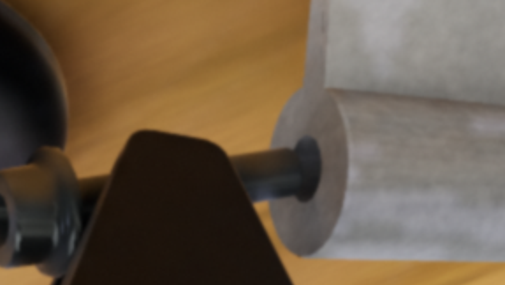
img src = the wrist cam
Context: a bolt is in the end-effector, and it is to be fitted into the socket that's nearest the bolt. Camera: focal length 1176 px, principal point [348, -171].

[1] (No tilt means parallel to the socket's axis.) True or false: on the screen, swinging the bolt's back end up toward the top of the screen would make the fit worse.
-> False
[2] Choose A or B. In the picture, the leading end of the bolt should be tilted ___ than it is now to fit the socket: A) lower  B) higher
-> A
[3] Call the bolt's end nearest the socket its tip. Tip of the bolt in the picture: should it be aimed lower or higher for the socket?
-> lower
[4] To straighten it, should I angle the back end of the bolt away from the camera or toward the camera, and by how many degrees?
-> Away from the camera, 7 degrees
